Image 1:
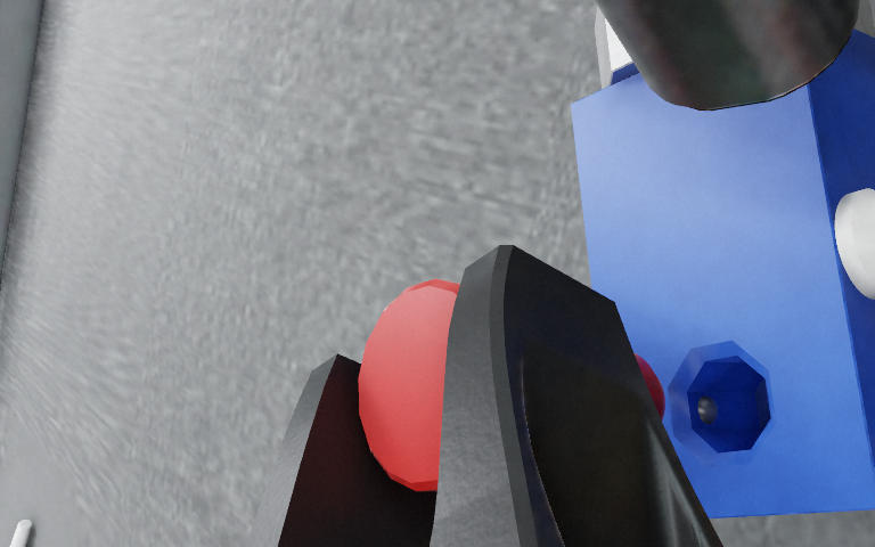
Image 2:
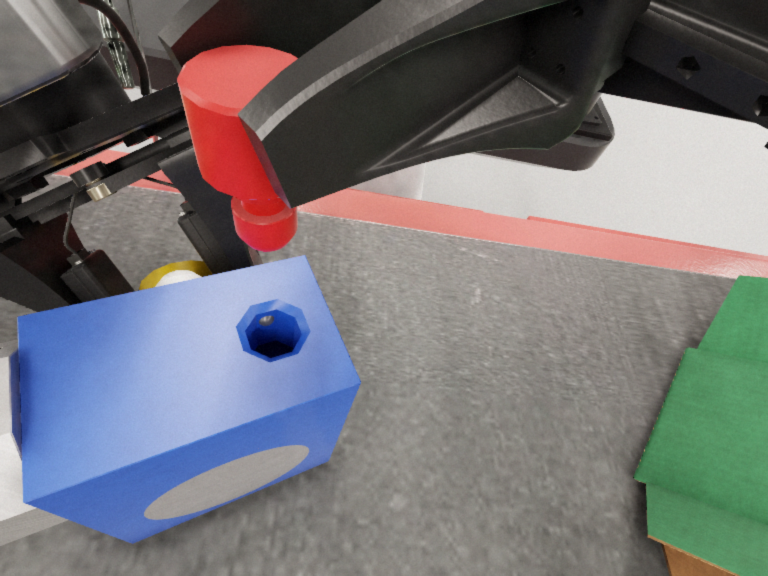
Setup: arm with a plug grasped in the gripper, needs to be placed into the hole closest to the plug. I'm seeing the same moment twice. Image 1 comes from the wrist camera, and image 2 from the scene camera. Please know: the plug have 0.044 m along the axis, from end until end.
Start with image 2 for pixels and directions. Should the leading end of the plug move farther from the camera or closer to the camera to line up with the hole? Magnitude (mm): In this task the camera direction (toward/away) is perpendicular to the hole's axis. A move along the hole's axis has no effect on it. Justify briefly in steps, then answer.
Image 2: leading end at [268, 235], hole at [273, 329]
Image 1: leading end at [632, 403], hole at [720, 404]
Let g be the gap along the axis, d the offset away from image 2's camera, and s the offset to the right in image 2
s ≈ -1.6 mm
In image 2 it looks 25.3 mm out along the axis: 0.48 g + 0.88 d + 0.01 s = 25.3
In image 1 it looks 12.9 mm out along the axis: 0.58 g - 0.8 d + 0.13 s = 12.9
Solving: g = 35.5 mm, d = 9.4 mm
So: Closer, 9.4 mm

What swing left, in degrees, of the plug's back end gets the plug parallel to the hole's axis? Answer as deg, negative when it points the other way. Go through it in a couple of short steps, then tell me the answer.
Leading end at [268, 235]
30 mm back along its center line: [257, 138]
If it were straight, that would be at [267, 144]
The difference has a component of 9.9 px left
At about 4.81 px/mm, that's 9.9 / 4.81 = 2.1 mm
Its back end leans asin(2.1 / 30) = 4° that way, so its leading end points right
So: -4

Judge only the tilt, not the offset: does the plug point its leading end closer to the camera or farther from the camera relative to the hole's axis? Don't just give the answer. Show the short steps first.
If it were straight, the plug would be seen about 41° from end-on
It's seen about 44° from end-on
Its back end leans 44 - 41 = 3° farther from the camera, so its leading end points closer to the camera
So: Closer

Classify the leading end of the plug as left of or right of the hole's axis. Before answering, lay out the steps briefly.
Leading end at [268, 235], hole at [273, 329]
Gap along the axis ≈ 35.6 mm
Pushed straight in, it lands at [268, 304]
Its miss has a component of 4.9 px left
Scale that way ≈ 3.11 px/mm
Offset = 4.9 / 3.11 = 1.6 mm
So: Left
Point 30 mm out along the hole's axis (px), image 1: [609, 404]
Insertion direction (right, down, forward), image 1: [0.77, 0.08, 0.63]
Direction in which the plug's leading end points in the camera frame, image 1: [0.73, 0.14, 0.67]
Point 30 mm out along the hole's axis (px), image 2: [274, 275]
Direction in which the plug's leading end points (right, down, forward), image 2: [-0.13, 0.61, 0.78]
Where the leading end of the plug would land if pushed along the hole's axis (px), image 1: [766, 403]
